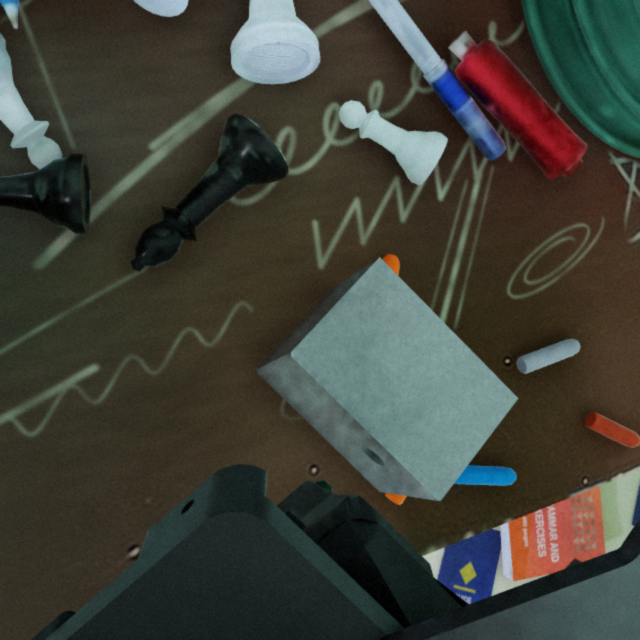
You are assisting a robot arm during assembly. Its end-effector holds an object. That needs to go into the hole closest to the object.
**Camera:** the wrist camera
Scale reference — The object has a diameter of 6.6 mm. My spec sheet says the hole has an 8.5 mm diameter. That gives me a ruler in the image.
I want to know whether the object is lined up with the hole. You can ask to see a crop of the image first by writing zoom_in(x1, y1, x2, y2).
zoom_in(270, 370, 400, 500)
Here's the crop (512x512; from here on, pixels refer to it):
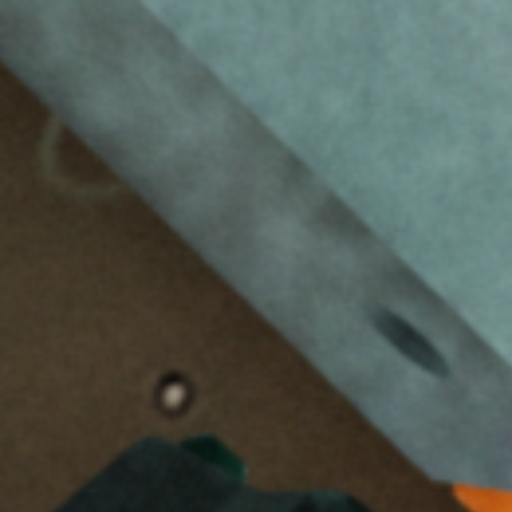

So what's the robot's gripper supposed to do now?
Swing the object's rear end 5° closer to the camera, pivoting on its leading end. Move the object 4.8 mm right and 4.3 mm farther from the camera. Then push it straight in.

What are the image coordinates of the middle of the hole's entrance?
[406, 339]

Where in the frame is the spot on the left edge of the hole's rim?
[362, 301]

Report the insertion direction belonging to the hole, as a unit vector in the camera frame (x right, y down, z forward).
[0.64, -0.69, 0.33]

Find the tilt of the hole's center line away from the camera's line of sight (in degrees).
76

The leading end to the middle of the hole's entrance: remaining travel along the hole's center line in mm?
15.7 mm

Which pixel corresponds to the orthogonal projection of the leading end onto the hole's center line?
[272, 502]
